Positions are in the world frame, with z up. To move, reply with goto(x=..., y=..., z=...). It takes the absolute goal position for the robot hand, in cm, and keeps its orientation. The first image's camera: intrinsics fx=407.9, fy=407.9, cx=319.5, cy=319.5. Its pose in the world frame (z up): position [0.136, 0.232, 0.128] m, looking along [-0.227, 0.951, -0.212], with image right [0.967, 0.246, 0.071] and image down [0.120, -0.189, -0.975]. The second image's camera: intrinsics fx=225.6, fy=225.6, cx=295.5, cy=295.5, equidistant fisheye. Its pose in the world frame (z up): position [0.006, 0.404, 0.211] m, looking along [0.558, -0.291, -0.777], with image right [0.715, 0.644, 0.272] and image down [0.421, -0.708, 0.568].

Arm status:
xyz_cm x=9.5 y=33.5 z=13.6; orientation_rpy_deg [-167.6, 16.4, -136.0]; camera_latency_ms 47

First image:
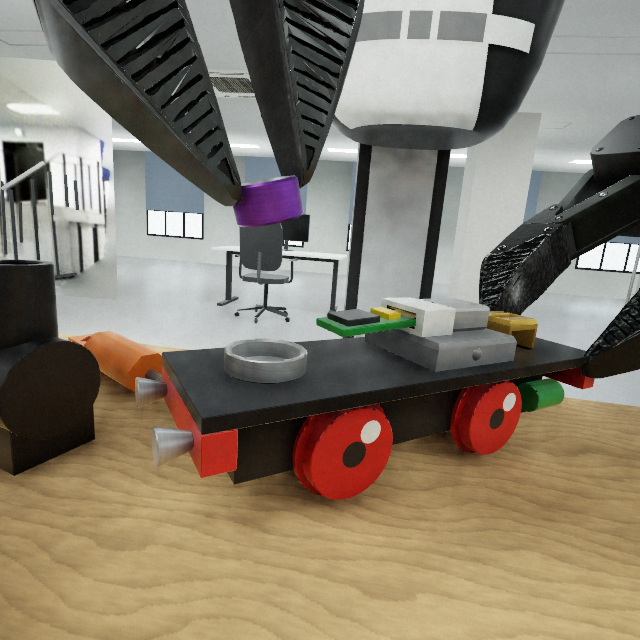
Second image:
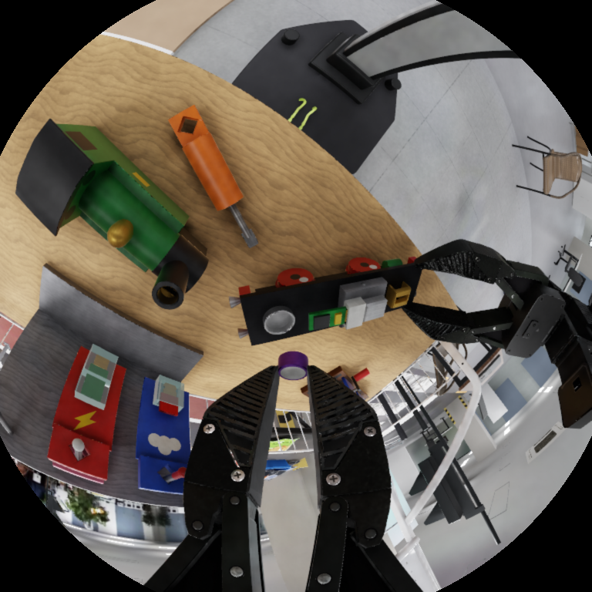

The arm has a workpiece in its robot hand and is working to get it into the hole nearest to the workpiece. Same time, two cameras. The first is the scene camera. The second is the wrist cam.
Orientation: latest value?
[-167.6, 16.4, -136.0]
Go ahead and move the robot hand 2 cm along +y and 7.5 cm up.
goto(x=9.5, y=35.5, z=21.1)
